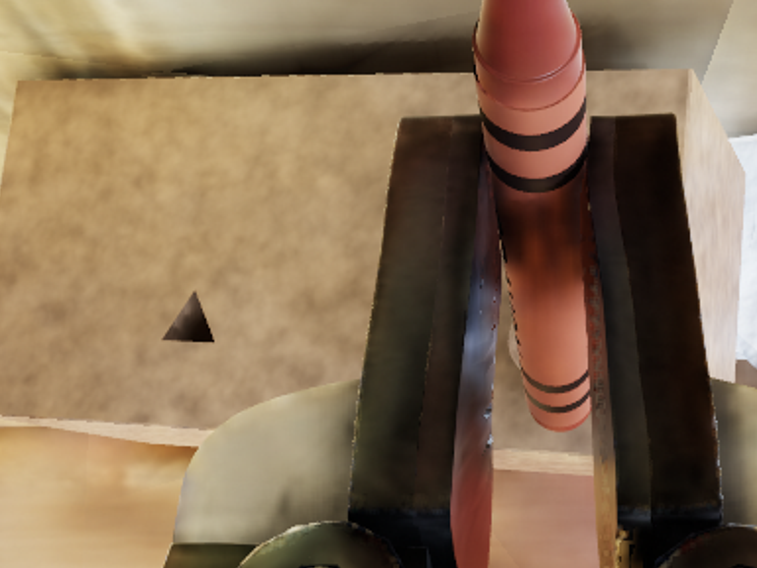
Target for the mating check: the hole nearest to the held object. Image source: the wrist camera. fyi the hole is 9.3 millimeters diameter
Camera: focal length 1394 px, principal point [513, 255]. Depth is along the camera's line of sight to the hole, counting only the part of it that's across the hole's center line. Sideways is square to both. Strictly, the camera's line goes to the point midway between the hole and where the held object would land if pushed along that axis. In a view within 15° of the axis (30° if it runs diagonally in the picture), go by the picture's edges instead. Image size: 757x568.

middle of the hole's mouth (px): [544, 339]
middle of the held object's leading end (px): [560, 403]
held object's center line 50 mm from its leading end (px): [542, 208]
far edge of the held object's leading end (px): [533, 388]
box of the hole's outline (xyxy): [508, 301, 582, 377]
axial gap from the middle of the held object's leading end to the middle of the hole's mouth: 3.5 mm
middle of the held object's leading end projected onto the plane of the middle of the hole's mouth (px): [568, 406]
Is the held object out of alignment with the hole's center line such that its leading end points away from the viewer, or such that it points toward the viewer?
away
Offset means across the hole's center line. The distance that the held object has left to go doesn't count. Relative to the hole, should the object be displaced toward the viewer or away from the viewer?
Away from the viewer
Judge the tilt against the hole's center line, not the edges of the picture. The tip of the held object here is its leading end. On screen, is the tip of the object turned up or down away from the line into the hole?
down
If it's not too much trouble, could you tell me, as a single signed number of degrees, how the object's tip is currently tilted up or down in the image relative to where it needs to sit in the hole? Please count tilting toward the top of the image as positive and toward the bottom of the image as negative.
-17°
